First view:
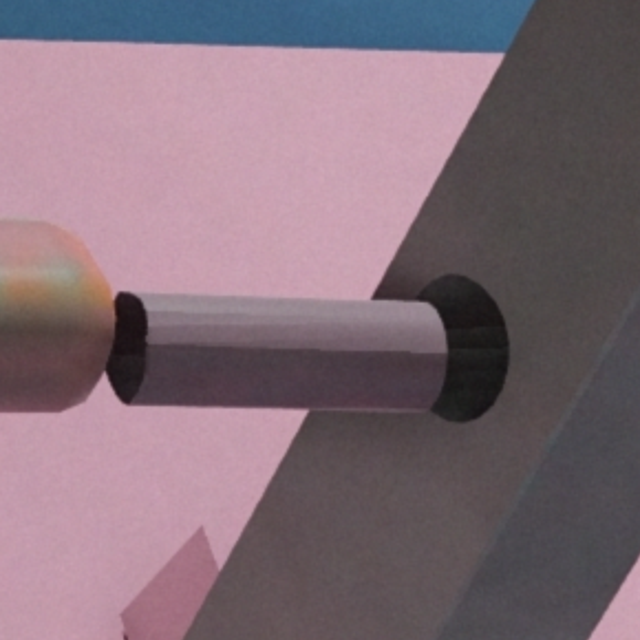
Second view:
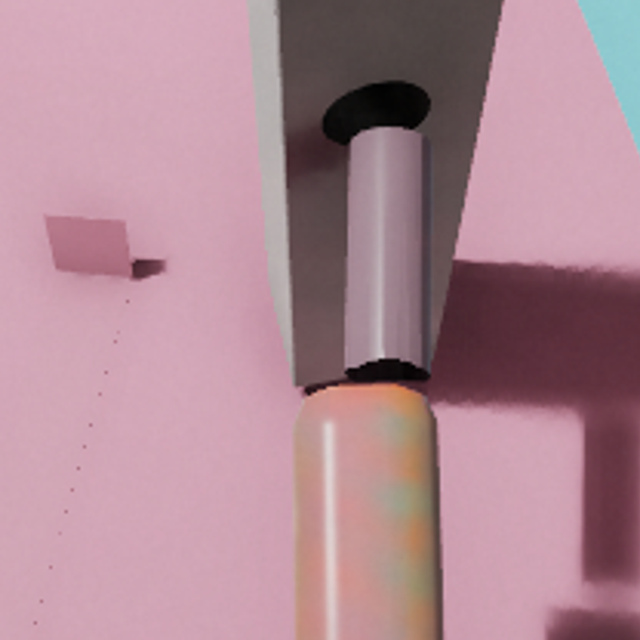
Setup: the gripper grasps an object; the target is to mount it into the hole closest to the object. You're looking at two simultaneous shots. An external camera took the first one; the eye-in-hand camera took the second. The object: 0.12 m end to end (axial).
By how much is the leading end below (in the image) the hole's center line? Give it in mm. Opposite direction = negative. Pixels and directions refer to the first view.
0.6
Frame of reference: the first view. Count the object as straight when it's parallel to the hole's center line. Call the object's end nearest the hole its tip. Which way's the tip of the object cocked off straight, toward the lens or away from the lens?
Toward
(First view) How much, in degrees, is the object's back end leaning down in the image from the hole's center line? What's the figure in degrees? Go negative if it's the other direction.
-2
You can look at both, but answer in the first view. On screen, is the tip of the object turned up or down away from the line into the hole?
down
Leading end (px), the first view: (422, 357)
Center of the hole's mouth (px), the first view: (455, 348)
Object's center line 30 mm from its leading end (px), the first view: (81, 355)
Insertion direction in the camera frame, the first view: [0.72, -0.06, 0.70]
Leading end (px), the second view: (390, 144)
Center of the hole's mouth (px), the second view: (376, 114)
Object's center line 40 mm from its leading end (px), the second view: (399, 510)
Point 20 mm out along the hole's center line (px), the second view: (423, 270)
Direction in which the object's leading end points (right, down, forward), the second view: [0.00, -1.00, 0.10]
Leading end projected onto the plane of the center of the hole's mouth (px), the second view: (381, 115)
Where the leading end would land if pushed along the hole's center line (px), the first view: (458, 355)
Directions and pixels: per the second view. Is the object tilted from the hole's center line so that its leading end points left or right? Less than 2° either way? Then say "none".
Right
